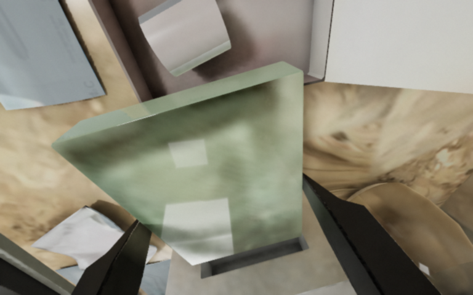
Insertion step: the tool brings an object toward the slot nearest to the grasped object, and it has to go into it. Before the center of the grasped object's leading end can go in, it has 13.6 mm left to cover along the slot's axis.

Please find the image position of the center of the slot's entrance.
(252, 250)
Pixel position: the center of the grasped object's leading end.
(244, 239)
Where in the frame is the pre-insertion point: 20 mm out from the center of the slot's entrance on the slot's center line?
(247, 237)
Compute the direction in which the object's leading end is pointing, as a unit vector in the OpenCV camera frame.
[0.23, 0.76, 0.61]
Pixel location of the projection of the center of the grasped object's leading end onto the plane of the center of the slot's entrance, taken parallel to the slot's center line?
(248, 248)
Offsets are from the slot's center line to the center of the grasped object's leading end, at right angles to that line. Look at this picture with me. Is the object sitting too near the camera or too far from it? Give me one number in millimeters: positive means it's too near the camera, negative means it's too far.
-3.2 mm
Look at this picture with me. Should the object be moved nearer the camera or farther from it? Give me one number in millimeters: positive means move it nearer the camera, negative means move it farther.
+3.2 mm
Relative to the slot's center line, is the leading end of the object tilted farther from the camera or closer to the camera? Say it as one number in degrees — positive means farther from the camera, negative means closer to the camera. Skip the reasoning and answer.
4
